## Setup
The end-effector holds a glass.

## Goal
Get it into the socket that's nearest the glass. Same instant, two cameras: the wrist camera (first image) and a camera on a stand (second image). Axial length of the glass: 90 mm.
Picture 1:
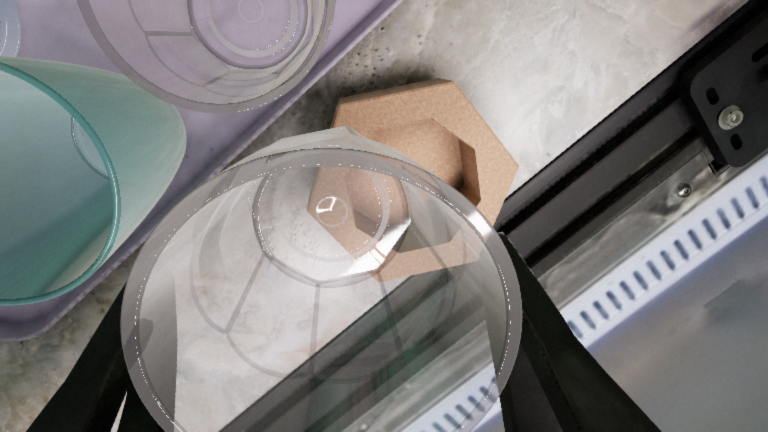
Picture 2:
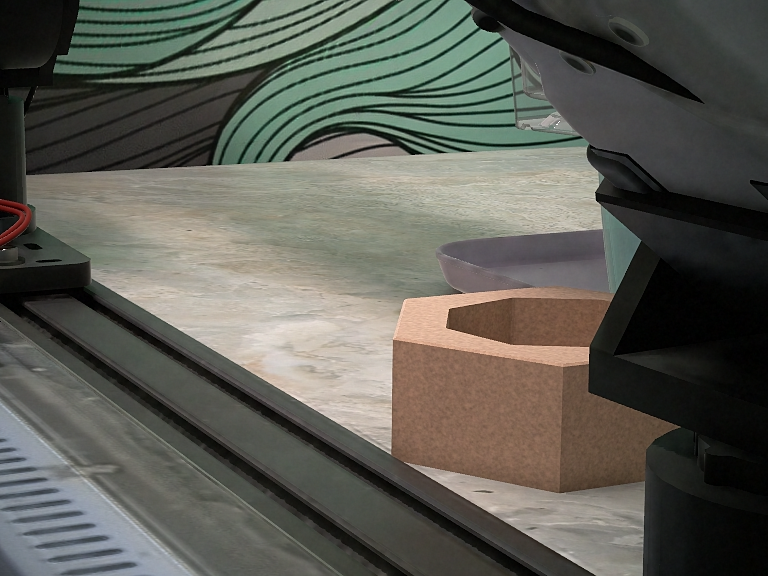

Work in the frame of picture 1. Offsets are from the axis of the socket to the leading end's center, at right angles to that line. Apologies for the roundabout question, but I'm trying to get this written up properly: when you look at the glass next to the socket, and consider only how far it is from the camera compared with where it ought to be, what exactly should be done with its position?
Move it farther from the camera

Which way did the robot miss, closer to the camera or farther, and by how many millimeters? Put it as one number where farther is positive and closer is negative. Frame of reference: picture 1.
-20.6 mm

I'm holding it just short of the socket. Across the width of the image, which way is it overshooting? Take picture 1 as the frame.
To the left.

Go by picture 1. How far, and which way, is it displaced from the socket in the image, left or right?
37.8 mm left

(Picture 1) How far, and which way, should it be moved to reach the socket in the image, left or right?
37.8 mm right
